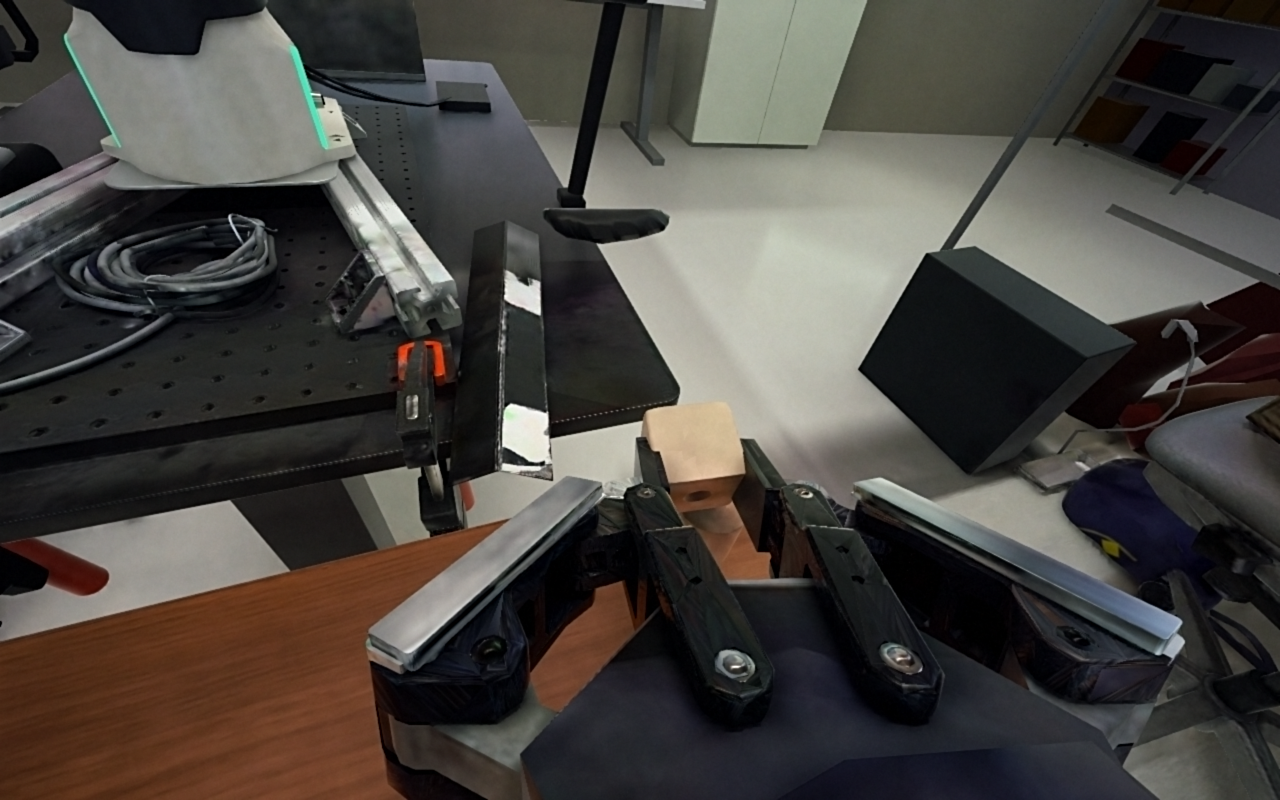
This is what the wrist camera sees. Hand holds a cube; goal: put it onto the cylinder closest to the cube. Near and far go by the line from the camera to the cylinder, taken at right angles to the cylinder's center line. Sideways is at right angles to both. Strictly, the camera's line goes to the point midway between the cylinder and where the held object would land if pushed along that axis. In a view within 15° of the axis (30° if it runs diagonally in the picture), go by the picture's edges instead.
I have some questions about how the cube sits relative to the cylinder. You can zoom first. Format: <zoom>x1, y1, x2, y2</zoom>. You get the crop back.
<zoom>570, 370, 800, 600</zoom>
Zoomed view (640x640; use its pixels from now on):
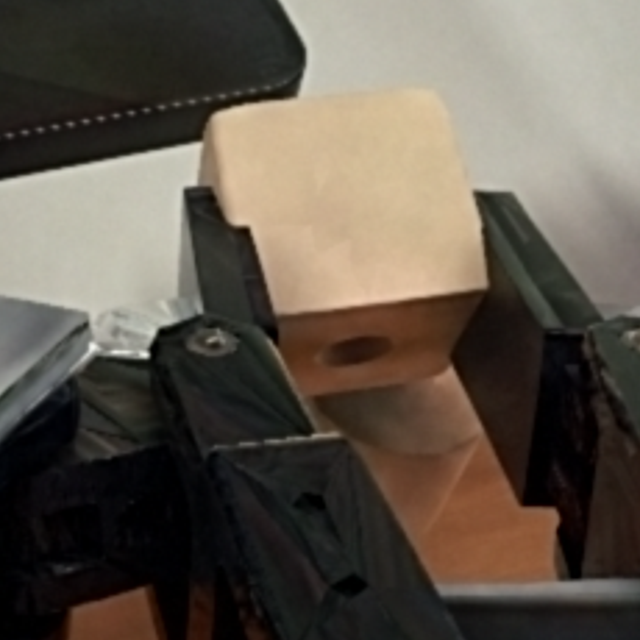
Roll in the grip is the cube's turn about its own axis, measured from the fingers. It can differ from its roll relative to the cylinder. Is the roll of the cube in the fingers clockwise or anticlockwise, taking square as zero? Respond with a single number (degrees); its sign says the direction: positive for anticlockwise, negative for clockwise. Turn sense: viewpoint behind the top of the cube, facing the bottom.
+7
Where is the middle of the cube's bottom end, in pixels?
[315, 295]
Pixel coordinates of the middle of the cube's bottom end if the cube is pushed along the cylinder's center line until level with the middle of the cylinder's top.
[306, 323]
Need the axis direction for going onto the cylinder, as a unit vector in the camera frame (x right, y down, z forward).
[-0.12, 0.70, 0.70]
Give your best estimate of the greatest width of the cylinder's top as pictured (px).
216 px
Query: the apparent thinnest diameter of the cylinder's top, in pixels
169 px
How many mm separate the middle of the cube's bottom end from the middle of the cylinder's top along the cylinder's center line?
7 mm
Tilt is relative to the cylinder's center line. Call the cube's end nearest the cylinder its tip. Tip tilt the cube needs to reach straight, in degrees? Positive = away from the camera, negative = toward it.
-13°
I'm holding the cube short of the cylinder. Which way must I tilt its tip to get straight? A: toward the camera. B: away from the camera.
A
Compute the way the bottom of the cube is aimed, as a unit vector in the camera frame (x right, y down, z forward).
[-0.06, 0.53, 0.85]
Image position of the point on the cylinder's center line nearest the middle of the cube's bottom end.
[408, 332]
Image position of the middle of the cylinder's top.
[397, 359]
